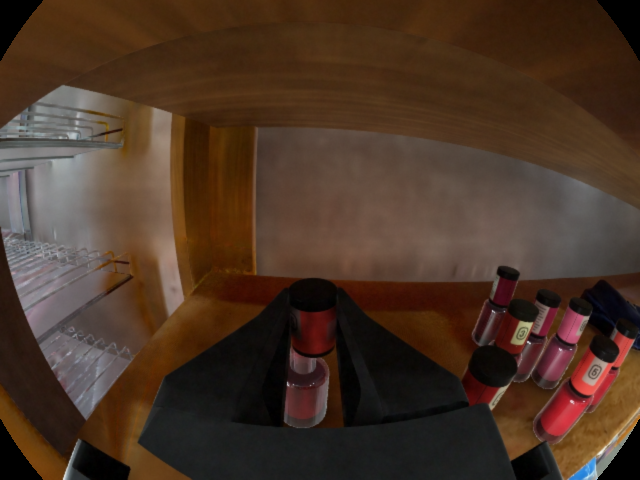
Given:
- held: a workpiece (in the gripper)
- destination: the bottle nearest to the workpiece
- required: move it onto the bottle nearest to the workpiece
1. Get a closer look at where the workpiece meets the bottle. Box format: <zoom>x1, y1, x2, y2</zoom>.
<zoom>240, 260, 360, 380</zoom>
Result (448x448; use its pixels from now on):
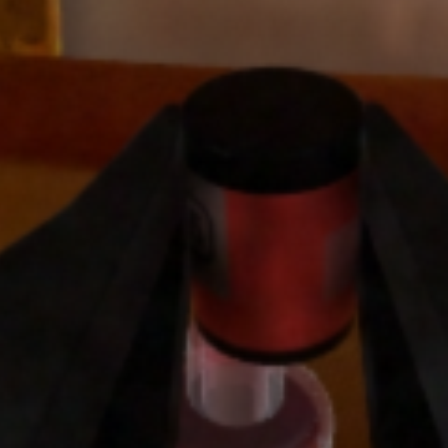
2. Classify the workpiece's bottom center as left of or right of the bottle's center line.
Right
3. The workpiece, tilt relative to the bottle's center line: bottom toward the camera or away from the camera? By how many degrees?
1° away
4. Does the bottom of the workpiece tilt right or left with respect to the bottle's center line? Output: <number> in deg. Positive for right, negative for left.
3
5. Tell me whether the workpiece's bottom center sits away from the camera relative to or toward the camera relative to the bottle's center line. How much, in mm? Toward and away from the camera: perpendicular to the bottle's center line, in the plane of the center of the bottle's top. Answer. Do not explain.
2.8 mm away
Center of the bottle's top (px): (237, 334)
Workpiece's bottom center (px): (274, 310)
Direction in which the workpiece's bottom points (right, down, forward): [0.00, 0.95, 0.30]
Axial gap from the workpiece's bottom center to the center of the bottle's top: 2.1 mm
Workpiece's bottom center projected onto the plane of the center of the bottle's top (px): (274, 322)
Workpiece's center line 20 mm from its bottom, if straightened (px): (282, 186)
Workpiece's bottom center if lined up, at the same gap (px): (237, 322)
